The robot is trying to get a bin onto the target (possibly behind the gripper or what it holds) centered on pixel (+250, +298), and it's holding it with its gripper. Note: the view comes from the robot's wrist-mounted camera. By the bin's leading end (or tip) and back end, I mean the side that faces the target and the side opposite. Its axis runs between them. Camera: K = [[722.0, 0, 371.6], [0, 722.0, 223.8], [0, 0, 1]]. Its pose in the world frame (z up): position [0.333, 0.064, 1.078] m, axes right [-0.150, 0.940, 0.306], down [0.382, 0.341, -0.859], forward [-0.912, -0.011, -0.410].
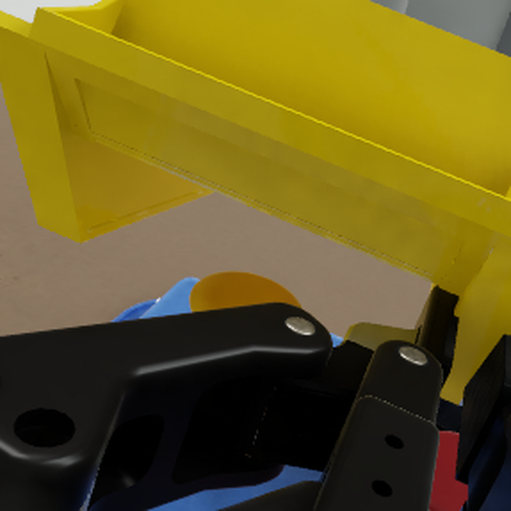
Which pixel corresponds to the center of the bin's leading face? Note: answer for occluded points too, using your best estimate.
(307,252)
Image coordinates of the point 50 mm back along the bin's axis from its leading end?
(362,111)
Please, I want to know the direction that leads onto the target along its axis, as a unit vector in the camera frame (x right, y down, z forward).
[-0.31, 0.86, 0.41]
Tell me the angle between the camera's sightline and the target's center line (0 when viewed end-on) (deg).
57 degrees
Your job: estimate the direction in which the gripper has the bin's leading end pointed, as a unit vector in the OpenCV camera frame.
[-0.37, 0.91, 0.21]
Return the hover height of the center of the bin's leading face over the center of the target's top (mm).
24 mm
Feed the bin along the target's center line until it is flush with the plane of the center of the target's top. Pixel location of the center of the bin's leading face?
(289,309)
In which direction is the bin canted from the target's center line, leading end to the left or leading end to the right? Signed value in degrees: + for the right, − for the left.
-4
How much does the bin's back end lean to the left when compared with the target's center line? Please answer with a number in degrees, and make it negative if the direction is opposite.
-4
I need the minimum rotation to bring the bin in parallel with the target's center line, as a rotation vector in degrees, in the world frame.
[2, 12, 0]
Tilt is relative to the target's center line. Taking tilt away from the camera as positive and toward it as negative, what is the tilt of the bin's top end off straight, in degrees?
+12°
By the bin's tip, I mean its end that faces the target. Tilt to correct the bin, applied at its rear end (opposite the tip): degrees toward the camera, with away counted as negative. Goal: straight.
12°
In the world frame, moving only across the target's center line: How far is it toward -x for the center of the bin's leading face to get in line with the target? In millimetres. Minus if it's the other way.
-2
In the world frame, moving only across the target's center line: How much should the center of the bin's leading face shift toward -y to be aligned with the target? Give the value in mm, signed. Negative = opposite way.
14
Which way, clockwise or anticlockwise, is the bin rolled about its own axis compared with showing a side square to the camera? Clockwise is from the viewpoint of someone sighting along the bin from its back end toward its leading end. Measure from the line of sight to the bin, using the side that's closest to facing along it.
Clockwise
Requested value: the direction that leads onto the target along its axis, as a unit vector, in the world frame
[0.00, 0.00, -1.00]
